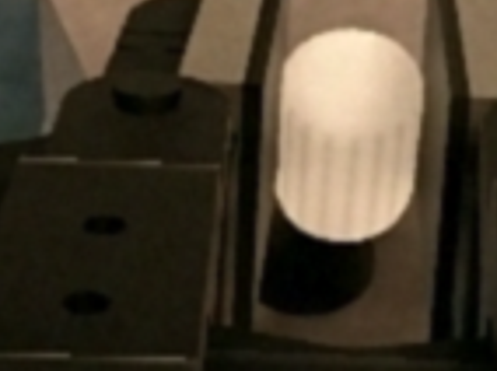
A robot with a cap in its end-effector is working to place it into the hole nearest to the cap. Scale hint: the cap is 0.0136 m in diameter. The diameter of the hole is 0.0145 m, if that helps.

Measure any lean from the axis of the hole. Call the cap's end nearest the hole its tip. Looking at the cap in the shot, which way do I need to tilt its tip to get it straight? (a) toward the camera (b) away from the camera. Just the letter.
a
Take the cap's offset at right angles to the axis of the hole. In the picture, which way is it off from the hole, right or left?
right
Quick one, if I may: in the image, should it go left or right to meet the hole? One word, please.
left
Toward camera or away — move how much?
4.1 mm toward the camera.
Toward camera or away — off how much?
4.1 mm away from the camera.
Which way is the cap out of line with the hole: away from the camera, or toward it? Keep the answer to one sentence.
It is out of line away from the camera.
